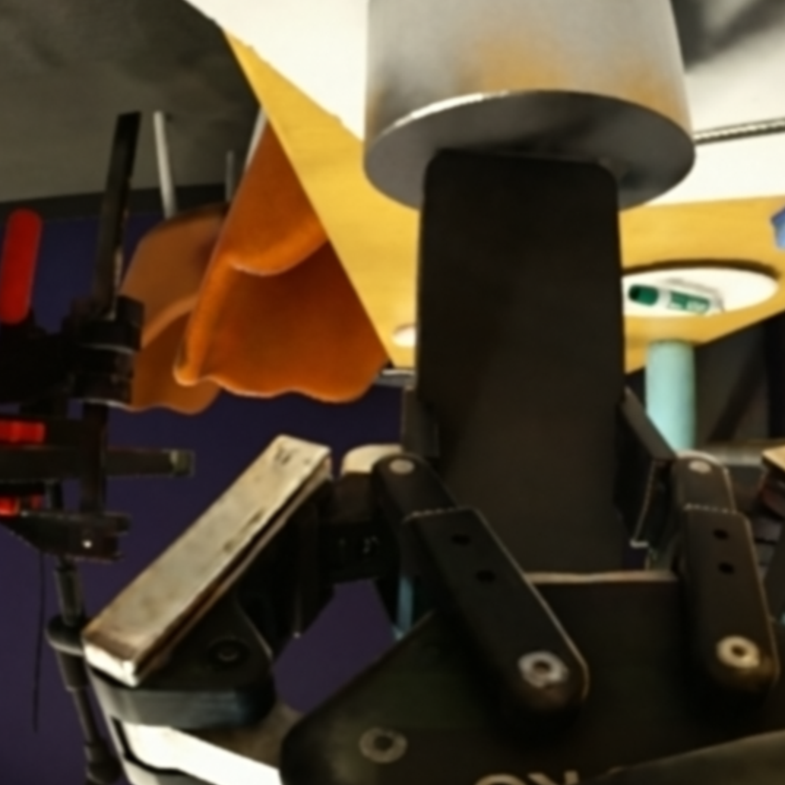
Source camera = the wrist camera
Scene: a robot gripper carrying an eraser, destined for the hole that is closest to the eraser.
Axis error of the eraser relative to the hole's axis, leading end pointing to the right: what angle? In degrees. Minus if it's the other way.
1
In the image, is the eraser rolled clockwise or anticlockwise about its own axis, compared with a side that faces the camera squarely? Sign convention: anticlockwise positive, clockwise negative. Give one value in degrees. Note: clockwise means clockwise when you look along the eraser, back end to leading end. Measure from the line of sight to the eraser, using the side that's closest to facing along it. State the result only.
-11
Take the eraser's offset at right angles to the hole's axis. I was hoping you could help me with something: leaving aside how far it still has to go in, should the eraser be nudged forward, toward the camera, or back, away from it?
back
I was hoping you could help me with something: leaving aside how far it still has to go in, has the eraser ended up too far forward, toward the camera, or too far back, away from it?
forward
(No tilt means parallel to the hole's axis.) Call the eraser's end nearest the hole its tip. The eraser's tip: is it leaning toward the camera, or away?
away
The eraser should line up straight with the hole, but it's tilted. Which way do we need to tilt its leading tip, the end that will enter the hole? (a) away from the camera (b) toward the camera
b
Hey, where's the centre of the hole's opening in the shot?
(530, 173)
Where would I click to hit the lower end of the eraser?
(514, 175)
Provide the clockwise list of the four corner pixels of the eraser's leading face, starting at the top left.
(434, 149), (607, 162), (581, 198), (427, 188)
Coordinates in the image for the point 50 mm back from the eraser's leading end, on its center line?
(516, 352)
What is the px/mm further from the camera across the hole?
1.3
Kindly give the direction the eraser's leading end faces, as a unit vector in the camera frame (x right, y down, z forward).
[0.04, -0.98, 0.17]
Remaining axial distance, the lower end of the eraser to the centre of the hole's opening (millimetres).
2.1 mm
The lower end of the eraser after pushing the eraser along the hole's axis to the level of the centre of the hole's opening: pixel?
(513, 168)
